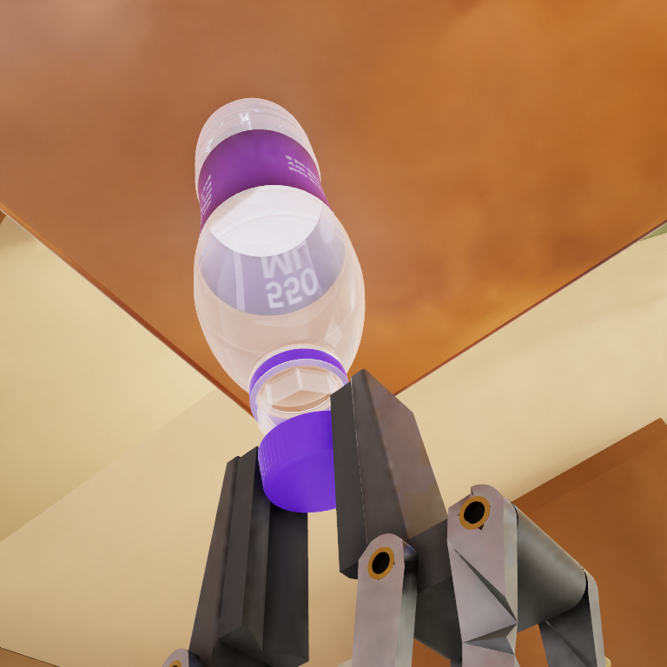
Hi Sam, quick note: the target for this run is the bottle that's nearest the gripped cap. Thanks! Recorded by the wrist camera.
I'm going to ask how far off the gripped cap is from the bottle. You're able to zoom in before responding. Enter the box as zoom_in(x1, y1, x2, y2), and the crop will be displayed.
zoom_in(230, 350, 430, 550)
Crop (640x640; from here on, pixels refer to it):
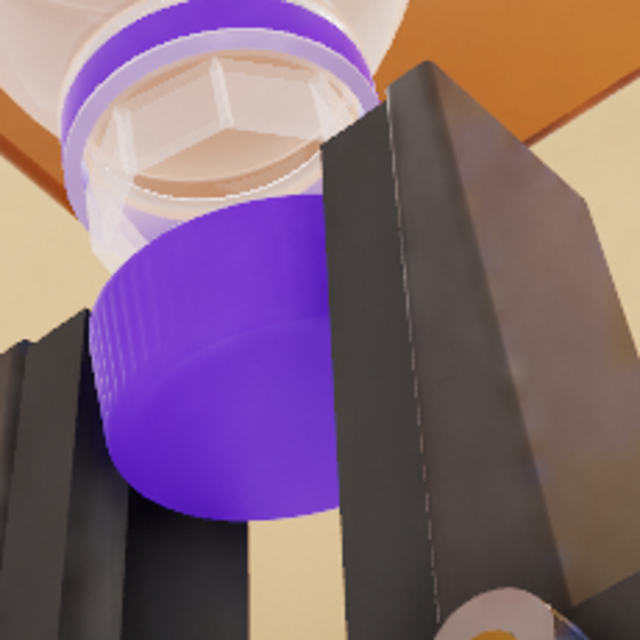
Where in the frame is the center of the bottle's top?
(240, 225)
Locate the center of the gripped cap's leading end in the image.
(274, 311)
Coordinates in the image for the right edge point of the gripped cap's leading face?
(456, 274)
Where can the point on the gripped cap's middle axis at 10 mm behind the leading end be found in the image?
(293, 408)
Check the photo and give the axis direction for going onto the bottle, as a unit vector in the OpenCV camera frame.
[-0.17, -0.59, 0.79]
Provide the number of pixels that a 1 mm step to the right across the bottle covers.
10.9
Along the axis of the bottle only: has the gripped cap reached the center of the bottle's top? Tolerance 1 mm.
No
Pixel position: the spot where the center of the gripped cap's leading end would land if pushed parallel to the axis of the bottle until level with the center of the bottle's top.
(256, 223)
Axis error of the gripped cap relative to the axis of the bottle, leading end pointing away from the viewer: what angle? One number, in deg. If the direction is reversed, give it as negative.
-7
